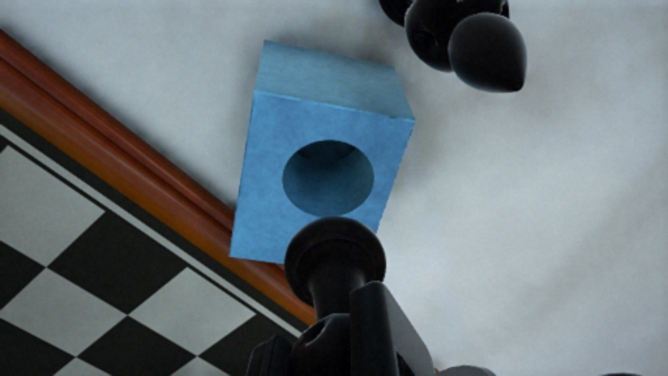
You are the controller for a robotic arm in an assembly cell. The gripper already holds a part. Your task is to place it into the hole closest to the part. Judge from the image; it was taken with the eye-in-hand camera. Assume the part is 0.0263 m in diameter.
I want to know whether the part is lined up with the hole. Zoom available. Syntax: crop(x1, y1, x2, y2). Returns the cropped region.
crop(100, 36, 440, 376)
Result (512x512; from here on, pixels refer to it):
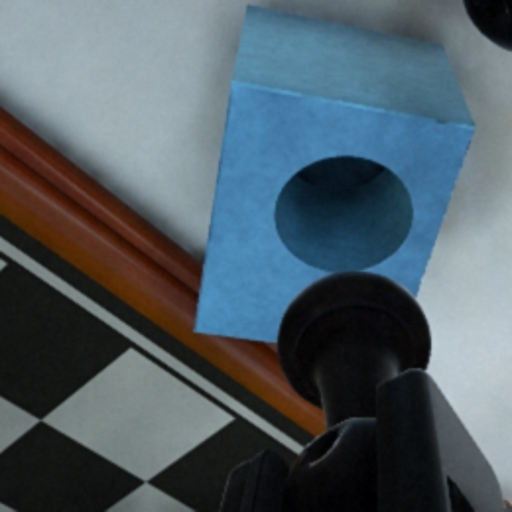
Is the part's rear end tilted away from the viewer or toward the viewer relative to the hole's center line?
toward
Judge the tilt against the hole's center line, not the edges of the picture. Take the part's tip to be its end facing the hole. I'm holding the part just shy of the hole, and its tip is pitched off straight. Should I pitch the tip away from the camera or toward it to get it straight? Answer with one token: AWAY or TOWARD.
TOWARD
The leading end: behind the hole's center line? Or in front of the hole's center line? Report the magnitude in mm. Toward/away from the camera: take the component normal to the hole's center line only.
4.4 mm behind
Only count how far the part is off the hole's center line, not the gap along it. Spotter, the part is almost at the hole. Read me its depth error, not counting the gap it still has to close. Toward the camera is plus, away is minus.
-4.4 mm
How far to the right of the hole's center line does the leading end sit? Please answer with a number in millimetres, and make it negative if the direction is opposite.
0.2
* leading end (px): (353, 335)
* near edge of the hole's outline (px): (339, 156)
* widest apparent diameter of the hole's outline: 138 px
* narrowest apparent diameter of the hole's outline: 116 px
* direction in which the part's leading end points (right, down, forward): [-0.04, -0.38, 0.92]
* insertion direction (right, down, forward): [-0.05, -0.56, 0.83]
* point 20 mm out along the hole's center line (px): (348, 277)
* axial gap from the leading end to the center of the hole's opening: 31.0 mm
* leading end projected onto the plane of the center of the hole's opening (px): (346, 234)
